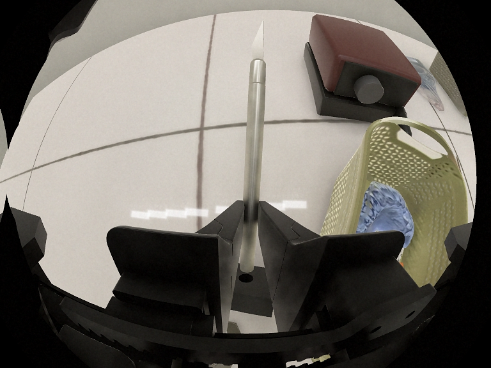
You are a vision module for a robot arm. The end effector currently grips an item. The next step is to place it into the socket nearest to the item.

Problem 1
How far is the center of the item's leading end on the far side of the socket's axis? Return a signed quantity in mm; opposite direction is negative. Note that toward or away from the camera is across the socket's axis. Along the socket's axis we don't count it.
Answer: -3
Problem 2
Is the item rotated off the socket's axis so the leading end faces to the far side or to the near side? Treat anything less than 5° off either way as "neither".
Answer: neither
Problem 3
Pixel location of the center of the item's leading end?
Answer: (246, 269)
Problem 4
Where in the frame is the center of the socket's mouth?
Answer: (246, 278)
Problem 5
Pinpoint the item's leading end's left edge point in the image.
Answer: (239, 268)
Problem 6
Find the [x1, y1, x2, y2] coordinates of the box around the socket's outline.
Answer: [238, 273, 253, 282]
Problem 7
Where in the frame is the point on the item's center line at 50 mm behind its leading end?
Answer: (251, 198)
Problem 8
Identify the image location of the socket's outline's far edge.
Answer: (246, 273)
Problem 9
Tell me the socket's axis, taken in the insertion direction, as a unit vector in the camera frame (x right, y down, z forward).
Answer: [-0.05, 0.98, 0.19]
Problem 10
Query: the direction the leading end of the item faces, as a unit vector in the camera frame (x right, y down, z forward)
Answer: [-0.05, 0.98, 0.21]
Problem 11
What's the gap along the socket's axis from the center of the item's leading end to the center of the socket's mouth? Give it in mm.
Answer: 10 mm
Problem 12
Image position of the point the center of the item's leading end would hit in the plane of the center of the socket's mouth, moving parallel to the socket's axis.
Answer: (245, 280)
